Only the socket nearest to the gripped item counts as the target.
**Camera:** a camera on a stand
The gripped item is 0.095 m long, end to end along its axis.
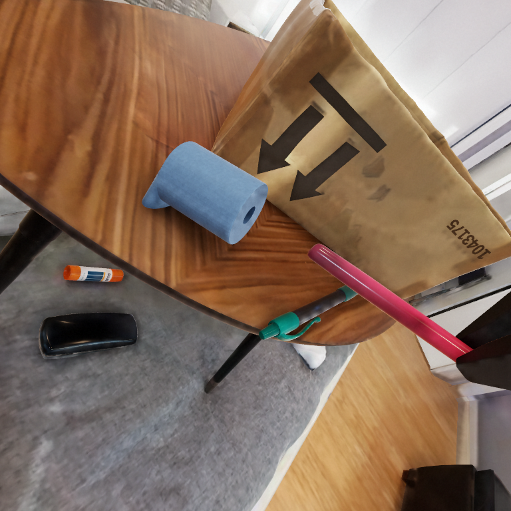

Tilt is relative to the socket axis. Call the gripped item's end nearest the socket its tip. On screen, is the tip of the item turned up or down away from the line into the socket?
up
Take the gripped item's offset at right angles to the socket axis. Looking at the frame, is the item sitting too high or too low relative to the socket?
Too high
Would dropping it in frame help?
Yes
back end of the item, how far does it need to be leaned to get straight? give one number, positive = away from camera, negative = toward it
-3°
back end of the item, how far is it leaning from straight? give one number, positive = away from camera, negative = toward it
+3°
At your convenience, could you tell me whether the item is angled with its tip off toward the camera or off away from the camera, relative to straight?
Toward
